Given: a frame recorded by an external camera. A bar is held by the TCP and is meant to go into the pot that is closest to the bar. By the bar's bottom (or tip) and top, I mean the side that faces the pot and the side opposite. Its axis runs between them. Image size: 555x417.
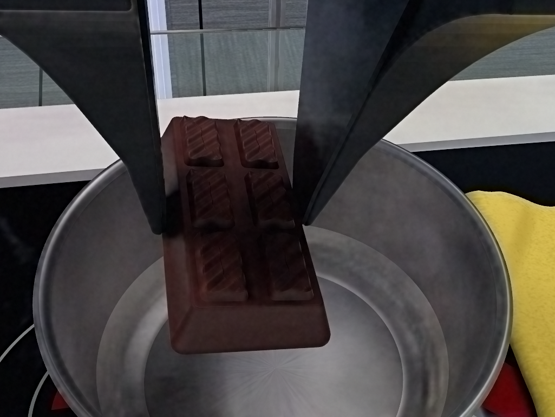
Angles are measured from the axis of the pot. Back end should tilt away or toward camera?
toward
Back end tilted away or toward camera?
away
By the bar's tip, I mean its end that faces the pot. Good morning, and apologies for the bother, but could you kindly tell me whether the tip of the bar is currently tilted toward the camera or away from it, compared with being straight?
Toward
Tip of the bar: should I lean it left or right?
Right.
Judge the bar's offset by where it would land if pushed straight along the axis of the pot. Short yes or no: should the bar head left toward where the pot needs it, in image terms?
No
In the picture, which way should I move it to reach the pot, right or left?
right
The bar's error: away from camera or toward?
Away from the camera.
